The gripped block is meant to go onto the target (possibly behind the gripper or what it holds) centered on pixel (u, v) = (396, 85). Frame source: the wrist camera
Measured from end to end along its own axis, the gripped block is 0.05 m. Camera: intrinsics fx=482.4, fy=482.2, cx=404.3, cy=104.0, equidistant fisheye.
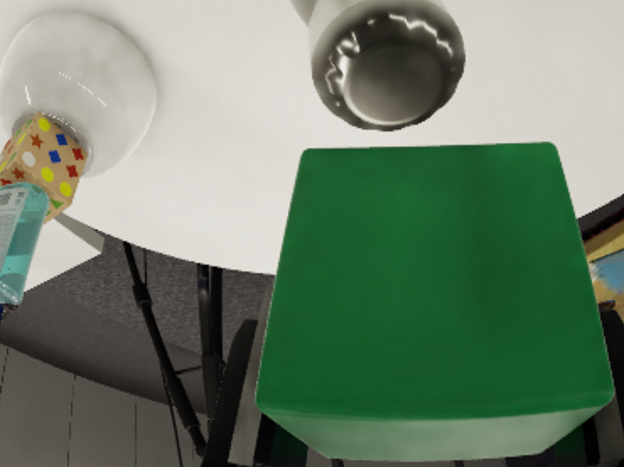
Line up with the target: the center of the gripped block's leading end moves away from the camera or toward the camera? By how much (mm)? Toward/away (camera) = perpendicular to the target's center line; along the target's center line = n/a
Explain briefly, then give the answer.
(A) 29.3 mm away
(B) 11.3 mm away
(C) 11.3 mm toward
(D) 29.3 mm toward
Leading end at [430, 219], target at [396, 85]
Gap along the axis ≈ 35.0 mm
Pushed straight on, it lands at [398, 118]
Its miss has a component of 32.0 px away from the camera
Scale that way ≈ 2.84 px/mm
Offset = 32.0 / 2.84 = 11.3 mm
So: C
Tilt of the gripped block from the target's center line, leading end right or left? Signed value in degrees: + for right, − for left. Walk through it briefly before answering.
Leading end at [430, 219]
50 mm back along its center line: [434, 445]
If it were straight, that would be at [499, 434]
The difference has a component of 65.3 px left
At about 5.81 px/mm, that's 65.3 / 5.81 = 11.2 mm
Its back end leans asin(11.2 / 50) = 13° that way, so its leading end points right
So: 13
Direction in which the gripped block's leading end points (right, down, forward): [0.01, -0.65, 0.76]
